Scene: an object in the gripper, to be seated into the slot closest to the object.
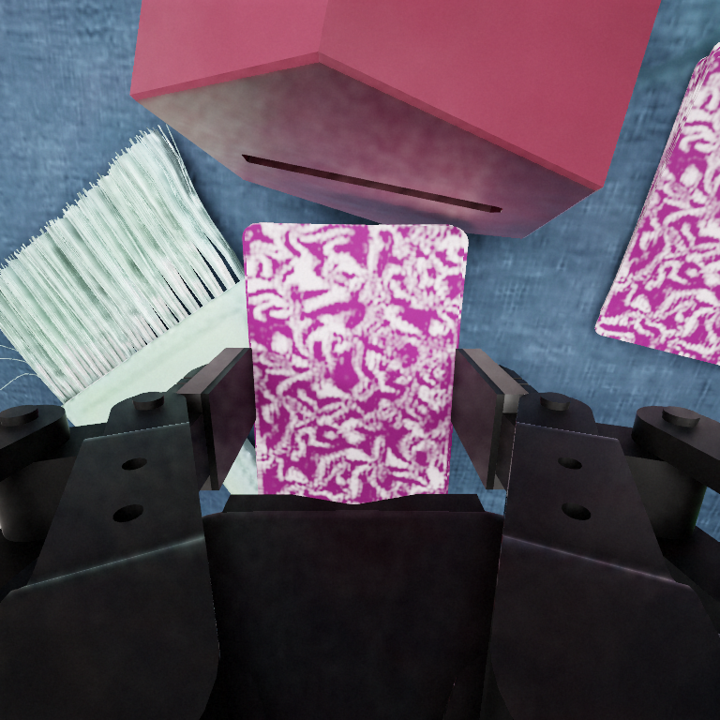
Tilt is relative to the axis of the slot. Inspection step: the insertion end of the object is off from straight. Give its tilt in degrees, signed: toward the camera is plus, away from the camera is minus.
6°

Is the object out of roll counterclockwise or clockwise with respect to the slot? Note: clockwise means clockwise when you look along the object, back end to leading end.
Clockwise

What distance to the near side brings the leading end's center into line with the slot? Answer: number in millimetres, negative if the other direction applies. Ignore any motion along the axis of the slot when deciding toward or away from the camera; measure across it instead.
13

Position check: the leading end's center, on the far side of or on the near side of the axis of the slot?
Far side

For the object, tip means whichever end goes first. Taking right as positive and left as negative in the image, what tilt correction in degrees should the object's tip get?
13°

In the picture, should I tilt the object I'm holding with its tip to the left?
No

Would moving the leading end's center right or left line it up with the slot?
Right

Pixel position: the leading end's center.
(354, 223)

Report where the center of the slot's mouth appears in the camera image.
(367, 183)

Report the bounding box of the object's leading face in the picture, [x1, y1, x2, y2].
[243, 221, 462, 224]

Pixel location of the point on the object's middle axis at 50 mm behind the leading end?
(354, 402)

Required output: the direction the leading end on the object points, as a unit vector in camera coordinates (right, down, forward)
[0.01, -0.96, -0.27]

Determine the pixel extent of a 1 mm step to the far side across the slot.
1.1

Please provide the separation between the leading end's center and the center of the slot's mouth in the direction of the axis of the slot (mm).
7 mm

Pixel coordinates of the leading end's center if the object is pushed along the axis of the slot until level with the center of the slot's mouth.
(361, 195)

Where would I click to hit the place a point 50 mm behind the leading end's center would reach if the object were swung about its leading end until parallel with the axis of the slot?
(314, 403)
